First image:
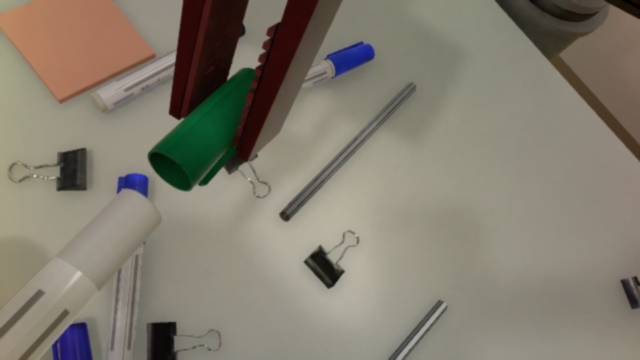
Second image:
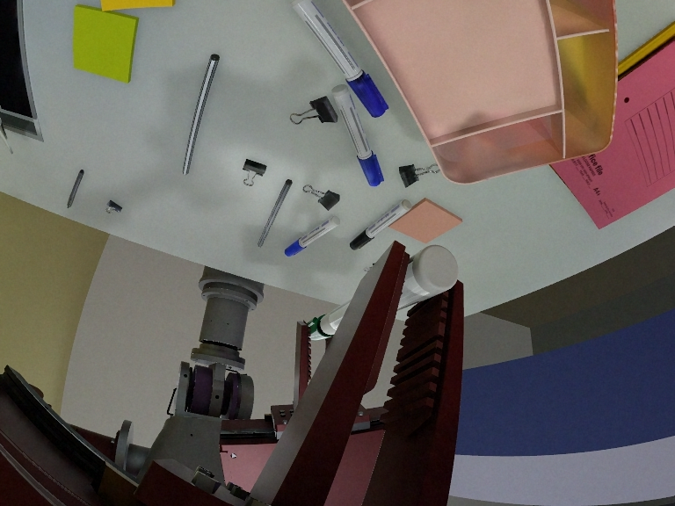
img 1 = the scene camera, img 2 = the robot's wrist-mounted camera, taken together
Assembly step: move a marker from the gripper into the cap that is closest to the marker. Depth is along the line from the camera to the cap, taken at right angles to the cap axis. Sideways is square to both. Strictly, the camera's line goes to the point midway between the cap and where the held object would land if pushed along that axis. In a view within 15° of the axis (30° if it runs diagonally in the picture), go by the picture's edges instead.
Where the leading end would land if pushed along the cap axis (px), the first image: (174, 172)
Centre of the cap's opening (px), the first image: (170, 171)
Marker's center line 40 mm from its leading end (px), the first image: (20, 332)
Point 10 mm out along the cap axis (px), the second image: (331, 323)
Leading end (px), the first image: (142, 205)
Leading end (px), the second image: (330, 324)
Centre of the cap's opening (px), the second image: (327, 325)
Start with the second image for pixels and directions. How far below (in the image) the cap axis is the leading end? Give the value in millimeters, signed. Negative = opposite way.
0.3
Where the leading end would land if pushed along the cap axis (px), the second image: (325, 327)
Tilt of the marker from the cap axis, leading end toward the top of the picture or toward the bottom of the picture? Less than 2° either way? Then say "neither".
neither
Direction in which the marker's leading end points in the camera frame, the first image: [0.47, -0.67, 0.57]
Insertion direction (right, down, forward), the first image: [0.48, -0.68, 0.56]
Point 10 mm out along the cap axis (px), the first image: (146, 195)
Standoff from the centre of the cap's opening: 13.2 mm
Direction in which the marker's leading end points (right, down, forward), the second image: [-0.27, 0.34, 0.90]
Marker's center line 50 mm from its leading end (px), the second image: (355, 311)
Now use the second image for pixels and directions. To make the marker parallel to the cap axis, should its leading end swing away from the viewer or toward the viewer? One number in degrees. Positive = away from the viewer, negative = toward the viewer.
-1
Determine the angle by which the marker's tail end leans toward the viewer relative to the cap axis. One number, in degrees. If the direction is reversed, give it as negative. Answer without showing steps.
1
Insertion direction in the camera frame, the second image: [-0.27, 0.36, 0.89]
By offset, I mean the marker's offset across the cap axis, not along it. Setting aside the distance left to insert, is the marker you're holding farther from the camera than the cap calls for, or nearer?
Nearer
